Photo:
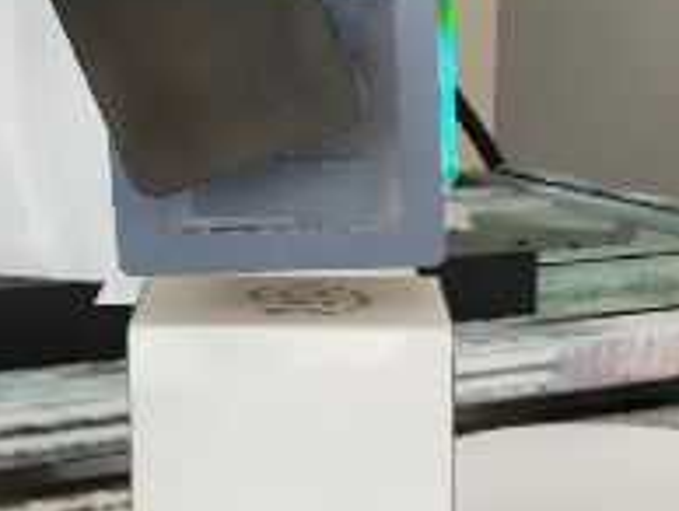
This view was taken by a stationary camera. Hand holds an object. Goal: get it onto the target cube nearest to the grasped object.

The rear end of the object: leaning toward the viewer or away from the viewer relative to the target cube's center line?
toward
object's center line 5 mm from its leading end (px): (286, 187)
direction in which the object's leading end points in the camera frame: [-0.02, 0.96, 0.29]
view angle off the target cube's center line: 80 degrees
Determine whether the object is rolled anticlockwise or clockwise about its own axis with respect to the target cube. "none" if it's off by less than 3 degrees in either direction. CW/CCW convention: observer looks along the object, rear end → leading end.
none
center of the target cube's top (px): (294, 297)
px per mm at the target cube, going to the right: 10.3
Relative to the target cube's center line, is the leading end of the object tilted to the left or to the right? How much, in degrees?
3 degrees right
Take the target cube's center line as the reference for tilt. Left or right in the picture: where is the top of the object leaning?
Left
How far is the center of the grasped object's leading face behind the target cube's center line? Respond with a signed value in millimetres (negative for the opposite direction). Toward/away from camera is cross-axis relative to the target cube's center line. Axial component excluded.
+3
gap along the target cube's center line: 6 mm
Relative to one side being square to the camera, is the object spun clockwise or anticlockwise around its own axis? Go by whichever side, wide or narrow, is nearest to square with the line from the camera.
clockwise
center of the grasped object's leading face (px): (289, 236)
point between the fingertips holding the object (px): (277, 126)
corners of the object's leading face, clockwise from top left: (146, 208), (435, 200), (446, 267), (118, 277)
